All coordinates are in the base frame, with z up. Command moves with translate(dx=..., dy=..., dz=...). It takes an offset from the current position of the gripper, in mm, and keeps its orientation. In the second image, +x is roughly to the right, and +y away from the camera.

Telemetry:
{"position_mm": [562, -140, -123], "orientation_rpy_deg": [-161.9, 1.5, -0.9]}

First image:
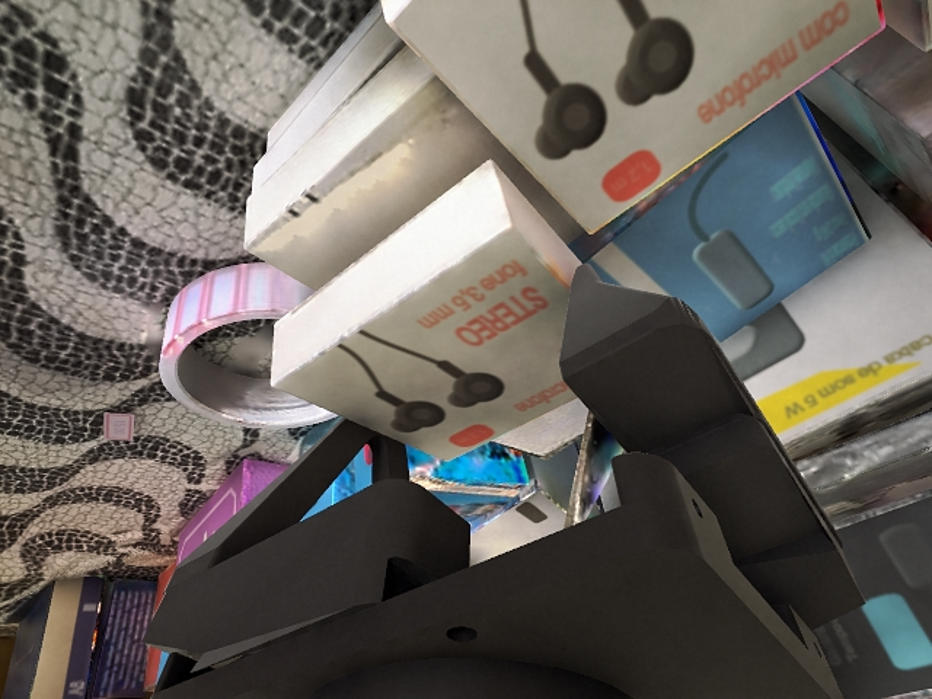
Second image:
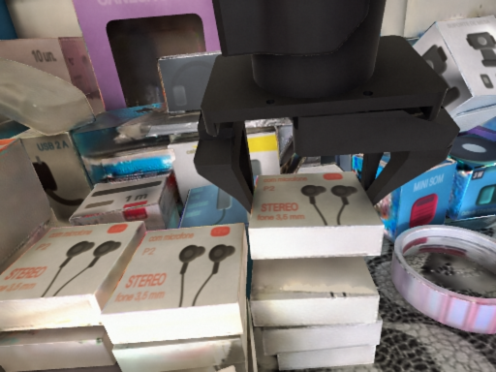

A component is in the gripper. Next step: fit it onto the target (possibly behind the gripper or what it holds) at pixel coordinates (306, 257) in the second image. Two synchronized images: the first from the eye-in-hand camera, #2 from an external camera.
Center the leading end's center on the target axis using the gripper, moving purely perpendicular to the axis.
translate(dx=-4, dy=-15, dz=0)
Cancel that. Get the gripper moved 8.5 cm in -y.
translate(dx=0, dy=-85, dz=0)
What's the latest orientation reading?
[-161.9, 1.5, -0.9]
